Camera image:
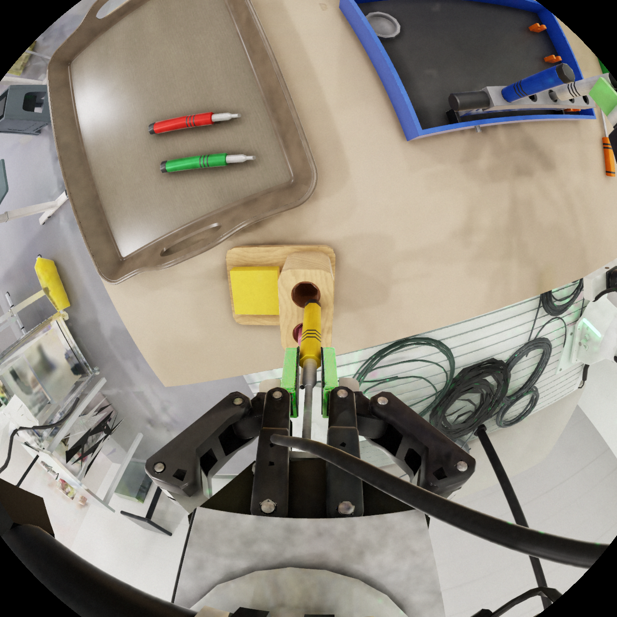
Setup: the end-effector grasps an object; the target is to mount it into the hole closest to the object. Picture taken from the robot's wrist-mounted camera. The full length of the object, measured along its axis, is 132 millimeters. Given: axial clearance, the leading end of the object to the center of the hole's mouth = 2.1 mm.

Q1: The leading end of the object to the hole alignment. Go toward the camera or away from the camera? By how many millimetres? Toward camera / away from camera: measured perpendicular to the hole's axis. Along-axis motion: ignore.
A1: 8.2 mm toward

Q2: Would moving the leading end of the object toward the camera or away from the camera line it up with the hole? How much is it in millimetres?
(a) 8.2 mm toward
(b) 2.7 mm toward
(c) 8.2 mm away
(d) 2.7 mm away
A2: a

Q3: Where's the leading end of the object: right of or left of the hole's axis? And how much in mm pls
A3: 6.5 mm right

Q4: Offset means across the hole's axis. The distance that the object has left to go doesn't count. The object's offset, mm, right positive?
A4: 6.5 mm

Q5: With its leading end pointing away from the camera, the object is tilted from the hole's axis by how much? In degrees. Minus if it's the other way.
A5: -2

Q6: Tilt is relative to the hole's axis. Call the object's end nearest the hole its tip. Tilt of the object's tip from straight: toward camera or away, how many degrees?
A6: Toward, 2°
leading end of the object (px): (312, 305)
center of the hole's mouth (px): (305, 295)
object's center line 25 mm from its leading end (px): (312, 320)
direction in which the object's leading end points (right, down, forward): [0.04, -0.47, 0.88]
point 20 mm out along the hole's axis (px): (304, 305)
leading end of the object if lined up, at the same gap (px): (305, 296)
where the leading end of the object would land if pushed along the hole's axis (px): (313, 304)
